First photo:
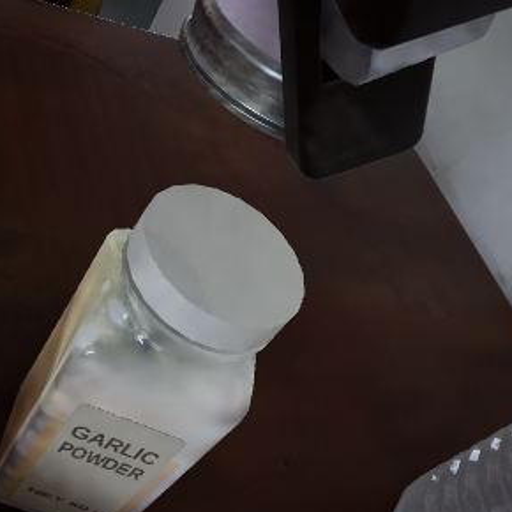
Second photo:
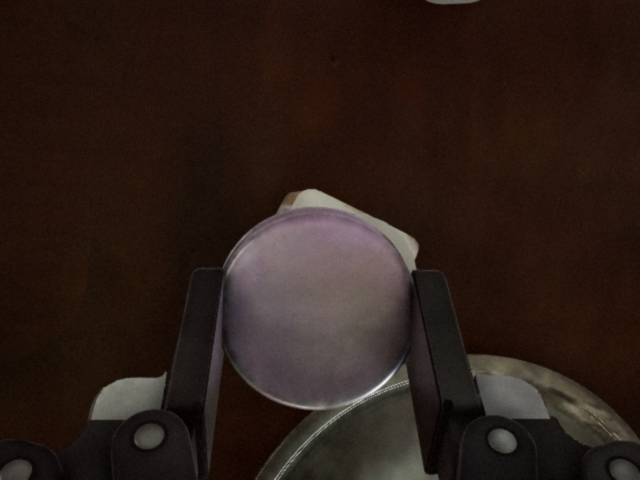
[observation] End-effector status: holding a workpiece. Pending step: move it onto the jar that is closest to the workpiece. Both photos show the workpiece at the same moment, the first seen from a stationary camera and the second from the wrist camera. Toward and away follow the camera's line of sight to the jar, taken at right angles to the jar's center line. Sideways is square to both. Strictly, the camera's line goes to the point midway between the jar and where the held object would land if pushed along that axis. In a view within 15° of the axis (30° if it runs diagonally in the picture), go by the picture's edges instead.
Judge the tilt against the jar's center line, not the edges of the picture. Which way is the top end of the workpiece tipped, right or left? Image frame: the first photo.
It's tipped left.

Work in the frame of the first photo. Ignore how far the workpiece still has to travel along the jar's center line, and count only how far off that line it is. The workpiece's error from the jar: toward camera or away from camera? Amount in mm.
Away from camera, 9 mm.

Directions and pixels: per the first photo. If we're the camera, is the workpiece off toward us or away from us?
away from us
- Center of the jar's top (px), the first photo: (227, 251)
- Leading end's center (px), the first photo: (288, 79)
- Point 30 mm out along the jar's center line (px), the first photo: (307, 149)
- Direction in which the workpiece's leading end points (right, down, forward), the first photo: [-0.35, 0.64, 0.68]
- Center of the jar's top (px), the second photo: (350, 281)
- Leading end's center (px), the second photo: (315, 303)
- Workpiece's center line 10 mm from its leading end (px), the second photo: (318, 315)
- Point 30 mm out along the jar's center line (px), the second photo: (372, 296)
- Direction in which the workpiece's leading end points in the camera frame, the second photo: [-0.07, -0.14, 0.99]
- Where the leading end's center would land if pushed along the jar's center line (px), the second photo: (300, 285)
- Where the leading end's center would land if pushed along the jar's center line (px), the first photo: (203, 201)

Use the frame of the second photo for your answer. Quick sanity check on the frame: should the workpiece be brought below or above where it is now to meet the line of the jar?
Above

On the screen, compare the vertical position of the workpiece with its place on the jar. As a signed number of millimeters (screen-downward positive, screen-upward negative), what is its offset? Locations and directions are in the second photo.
+1 mm
